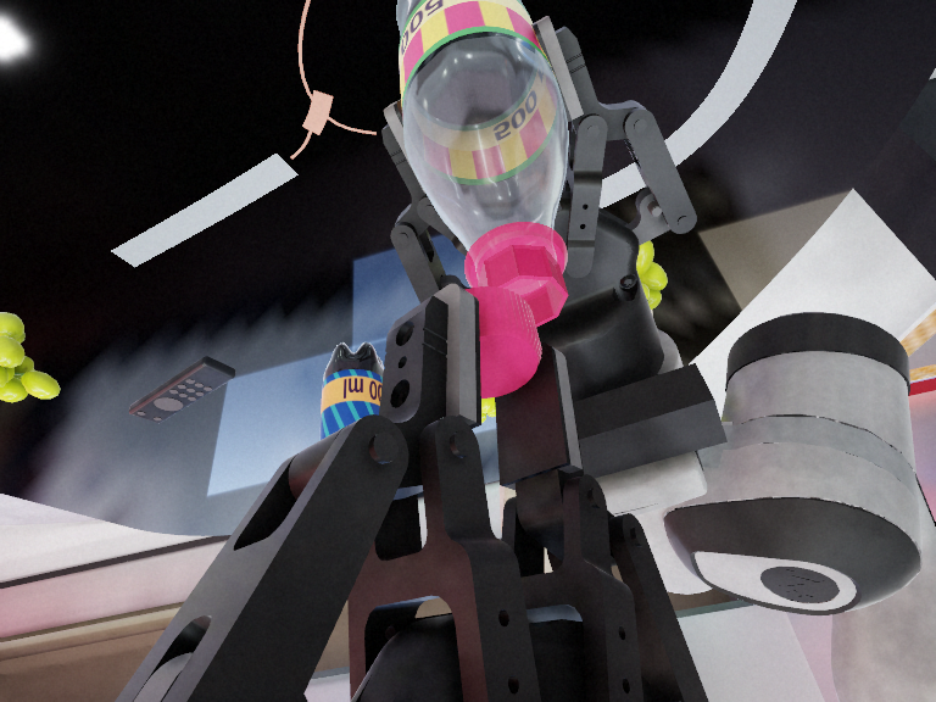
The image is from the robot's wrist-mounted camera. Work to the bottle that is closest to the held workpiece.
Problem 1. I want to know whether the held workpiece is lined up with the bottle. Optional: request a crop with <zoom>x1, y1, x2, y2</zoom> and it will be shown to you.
<zoom>300, 180, 610, 490</zoom>
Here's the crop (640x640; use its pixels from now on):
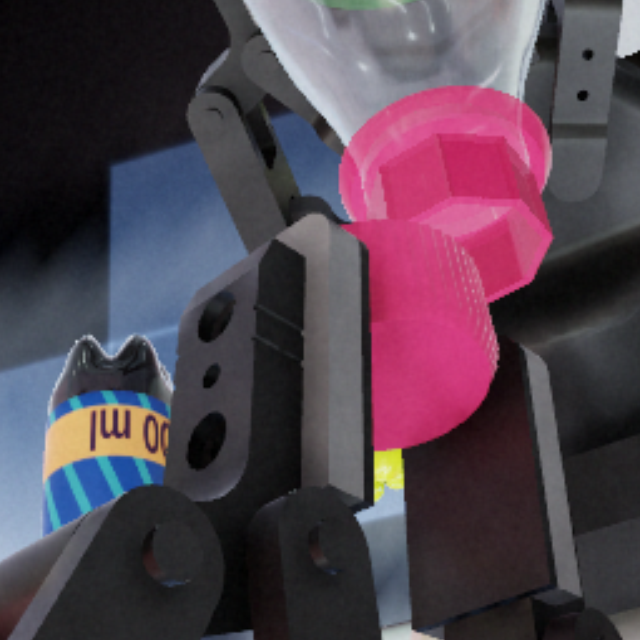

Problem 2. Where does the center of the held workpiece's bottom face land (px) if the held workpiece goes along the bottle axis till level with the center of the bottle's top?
(367, 277)

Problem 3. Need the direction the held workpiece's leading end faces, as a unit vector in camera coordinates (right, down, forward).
[-0.11, -0.76, 0.64]

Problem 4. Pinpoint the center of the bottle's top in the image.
(464, 257)

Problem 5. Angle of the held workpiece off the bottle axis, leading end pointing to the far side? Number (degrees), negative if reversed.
4.2

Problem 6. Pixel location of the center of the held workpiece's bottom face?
(371, 300)

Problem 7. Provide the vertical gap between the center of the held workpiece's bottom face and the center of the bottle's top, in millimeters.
4.2 mm

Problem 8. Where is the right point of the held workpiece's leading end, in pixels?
(479, 276)

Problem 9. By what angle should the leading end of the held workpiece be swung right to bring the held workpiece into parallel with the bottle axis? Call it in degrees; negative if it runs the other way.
0.6

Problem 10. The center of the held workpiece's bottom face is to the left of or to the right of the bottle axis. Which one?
Left

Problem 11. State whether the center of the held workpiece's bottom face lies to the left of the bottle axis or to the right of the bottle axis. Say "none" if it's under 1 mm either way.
Left

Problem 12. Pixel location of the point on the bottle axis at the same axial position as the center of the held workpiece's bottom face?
(470, 280)
